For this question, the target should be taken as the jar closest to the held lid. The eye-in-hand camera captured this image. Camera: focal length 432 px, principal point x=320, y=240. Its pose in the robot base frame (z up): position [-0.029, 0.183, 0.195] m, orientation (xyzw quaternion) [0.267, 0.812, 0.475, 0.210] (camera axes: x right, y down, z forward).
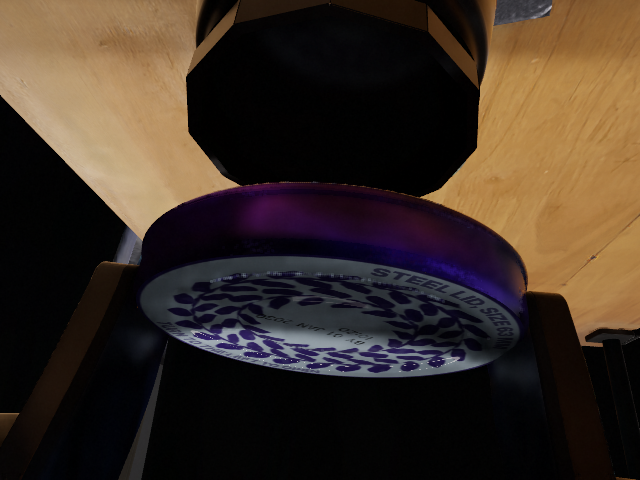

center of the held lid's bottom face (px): x=329, y=288
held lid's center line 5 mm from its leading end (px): x=327, y=314
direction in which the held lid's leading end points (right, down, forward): [0.09, -0.87, 0.48]
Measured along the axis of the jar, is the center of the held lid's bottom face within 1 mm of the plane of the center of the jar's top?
no
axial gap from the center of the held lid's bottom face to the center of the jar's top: 31.2 mm
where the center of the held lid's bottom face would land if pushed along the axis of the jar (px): x=340, y=155
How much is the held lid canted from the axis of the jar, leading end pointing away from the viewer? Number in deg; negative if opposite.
1
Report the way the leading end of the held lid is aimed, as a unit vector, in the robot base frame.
[0.01, 0.02, -1.00]
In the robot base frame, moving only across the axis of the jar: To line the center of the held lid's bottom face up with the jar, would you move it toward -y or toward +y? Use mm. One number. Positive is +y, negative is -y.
-5.1
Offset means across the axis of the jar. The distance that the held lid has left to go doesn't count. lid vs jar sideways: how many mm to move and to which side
2.6 mm, left
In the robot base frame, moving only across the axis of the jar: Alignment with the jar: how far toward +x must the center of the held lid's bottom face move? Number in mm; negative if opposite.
-0.9
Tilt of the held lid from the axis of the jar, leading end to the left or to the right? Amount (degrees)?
0°
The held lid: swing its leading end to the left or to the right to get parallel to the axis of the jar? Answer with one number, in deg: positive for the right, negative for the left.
0
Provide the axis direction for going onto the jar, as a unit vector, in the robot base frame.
[0.00, 0.00, -1.00]
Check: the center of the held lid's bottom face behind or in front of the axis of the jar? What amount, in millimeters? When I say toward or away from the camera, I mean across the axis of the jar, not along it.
4.5 mm behind
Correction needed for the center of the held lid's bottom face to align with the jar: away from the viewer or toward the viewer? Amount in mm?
4.5 mm toward
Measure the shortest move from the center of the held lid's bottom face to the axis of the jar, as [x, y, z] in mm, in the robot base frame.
[-0.9, -5.1, 0.0]
